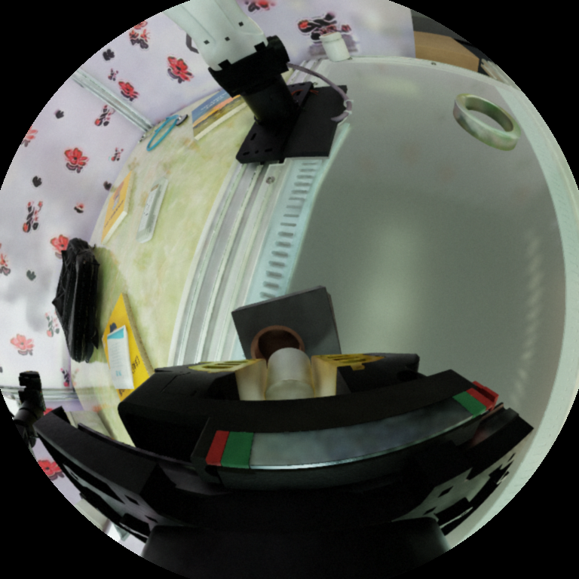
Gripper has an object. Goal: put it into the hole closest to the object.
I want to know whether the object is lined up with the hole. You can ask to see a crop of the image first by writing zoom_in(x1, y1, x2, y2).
zoom_in(230, 300, 350, 420)
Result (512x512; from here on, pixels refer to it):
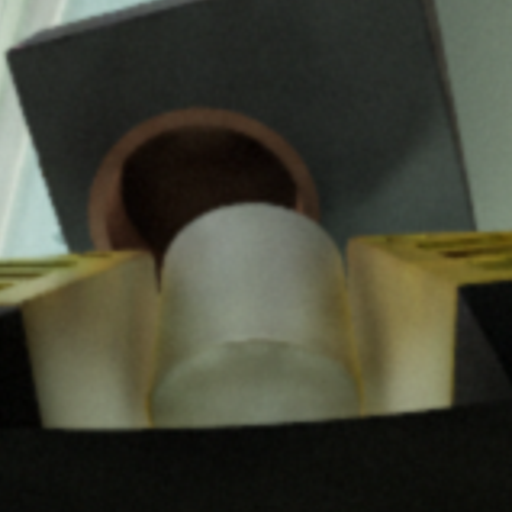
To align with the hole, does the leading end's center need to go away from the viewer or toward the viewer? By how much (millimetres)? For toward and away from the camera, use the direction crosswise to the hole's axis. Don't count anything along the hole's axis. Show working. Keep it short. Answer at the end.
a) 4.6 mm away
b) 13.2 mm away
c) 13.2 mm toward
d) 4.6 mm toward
Leading end at [252, 278], hole at [203, 220]
Gap along the axis ≈ 8.6 mm
Pushed straight in, it lands at [253, 254]
Its miss has a component of 30.1 px away from the viewer
Scale that way ≈ 6.53 px/mm
Offset = 30.1 / 6.53 = 4.6 mm
Answer: d
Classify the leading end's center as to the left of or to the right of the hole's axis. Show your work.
Leading end at [252, 278], hole at [203, 220]
Gap along the axis ≈ 8.6 mm
Pushed straight in, it lands at [253, 254]
Its miss has a component of 52.1 px to the right
Scale that way ≈ 7.12 px/mm
Offset = 52.1 / 7.12 = 7.3 mm
Answer: right
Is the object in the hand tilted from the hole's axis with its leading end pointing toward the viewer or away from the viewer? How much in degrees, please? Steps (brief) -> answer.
If it were straight, the object would be seen about 24° from end-on
It's seen about 37° from end-on
Its back end leans 37 - 24 = 13° away from the viewer, so its leading end points toward the viewer
Answer: toward, 13 degrees
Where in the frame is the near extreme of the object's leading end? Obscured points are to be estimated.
[260, 203]
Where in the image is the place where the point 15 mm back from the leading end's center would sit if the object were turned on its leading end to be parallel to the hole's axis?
[252, 328]
